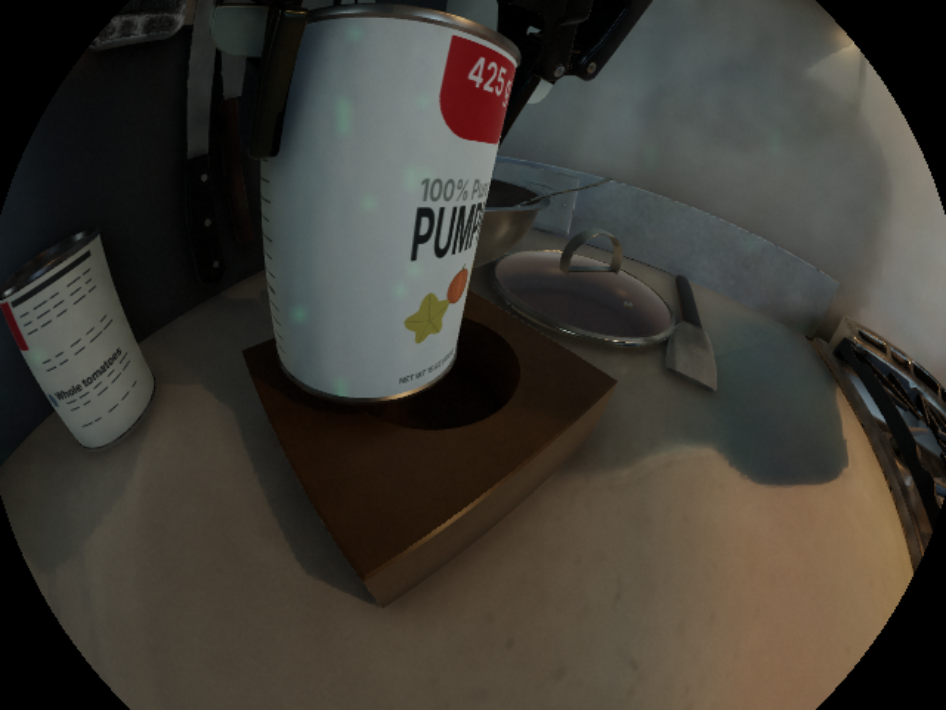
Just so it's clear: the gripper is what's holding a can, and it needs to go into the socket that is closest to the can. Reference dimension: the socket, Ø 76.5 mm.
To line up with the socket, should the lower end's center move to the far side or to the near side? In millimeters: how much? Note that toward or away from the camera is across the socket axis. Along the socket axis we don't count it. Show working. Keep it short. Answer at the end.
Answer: Lower end at [366, 339], socket at [430, 359]
Gap along the axis ≈ 7.4 mm
Pushed straight in, it lands at [368, 353]
Its miss has a component of 7.9 px to the far side
Scale that way ≈ 1.47 px/mm
Offset = 7.9 / 1.47 = 5.4 mm
So: Near side, 5.4 mm
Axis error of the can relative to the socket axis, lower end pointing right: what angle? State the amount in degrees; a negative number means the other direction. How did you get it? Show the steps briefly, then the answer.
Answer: Lower end at [366, 339]
50 mm back along its center line: [371, 220]
If it were straight, that would be at [359, 220]
The difference has a component of 11.8 px right
At about 2.88 px/mm, that's 11.8 / 2.88 = 4.1 mm
Its tail end leans asin(4.1 / 50) = 5° that way, so its lower end points left
So: -5
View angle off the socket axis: 51 deg
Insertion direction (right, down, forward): [-0.11, 0.79, 0.61]
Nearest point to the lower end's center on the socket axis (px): [430, 344]
